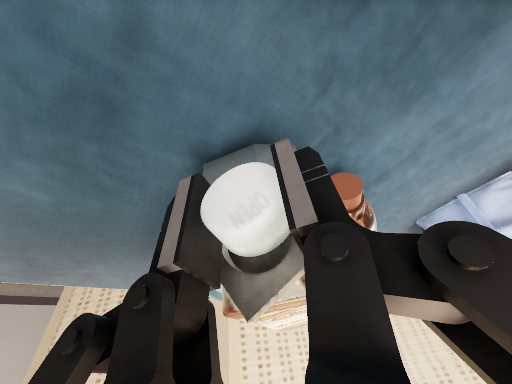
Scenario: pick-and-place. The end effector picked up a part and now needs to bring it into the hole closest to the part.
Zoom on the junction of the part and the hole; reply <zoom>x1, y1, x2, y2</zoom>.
<zoom>190, 150, 340, 300</zoom>
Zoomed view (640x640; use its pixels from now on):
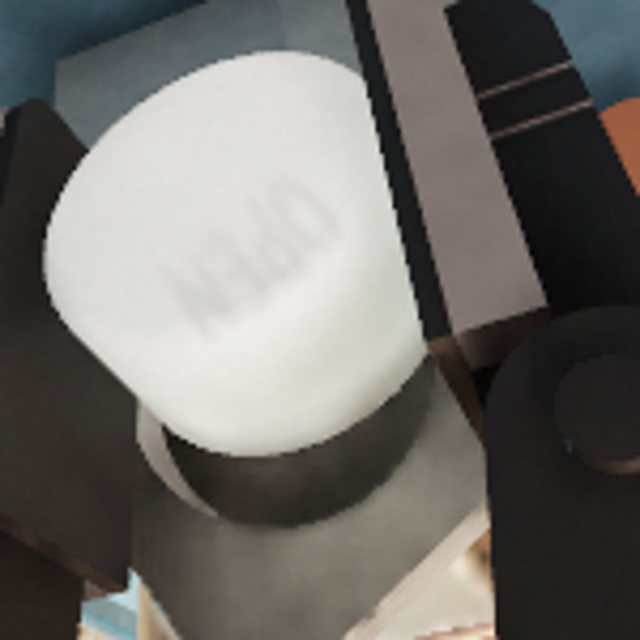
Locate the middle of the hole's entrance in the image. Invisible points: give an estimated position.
[275, 360]
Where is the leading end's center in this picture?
[286, 295]
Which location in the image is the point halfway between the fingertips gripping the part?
[231, 159]
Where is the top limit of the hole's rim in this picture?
[275, 214]
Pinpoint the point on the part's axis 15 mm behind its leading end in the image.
[211, 191]
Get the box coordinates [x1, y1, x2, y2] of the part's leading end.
[136, 166, 452, 457]
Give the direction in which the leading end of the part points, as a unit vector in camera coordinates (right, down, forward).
[0.40, 0.64, 0.66]
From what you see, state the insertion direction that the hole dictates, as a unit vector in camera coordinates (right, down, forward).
[0.22, 0.42, 0.88]
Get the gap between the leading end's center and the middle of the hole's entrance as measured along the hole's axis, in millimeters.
10.9 mm
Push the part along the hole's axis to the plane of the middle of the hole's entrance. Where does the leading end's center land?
[310, 329]
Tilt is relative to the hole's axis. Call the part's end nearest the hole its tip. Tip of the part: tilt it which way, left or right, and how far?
11.1° to the left
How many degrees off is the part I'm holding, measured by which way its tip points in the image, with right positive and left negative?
11.1°
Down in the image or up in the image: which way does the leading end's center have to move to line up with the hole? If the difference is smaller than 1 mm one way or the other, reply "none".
Down
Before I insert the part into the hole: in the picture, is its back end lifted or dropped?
Lifted
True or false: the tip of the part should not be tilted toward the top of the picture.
False
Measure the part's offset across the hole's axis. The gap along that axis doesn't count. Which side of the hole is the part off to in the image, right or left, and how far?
Right, 3.6 mm
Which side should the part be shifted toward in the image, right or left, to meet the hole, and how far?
Left, 3.6 mm
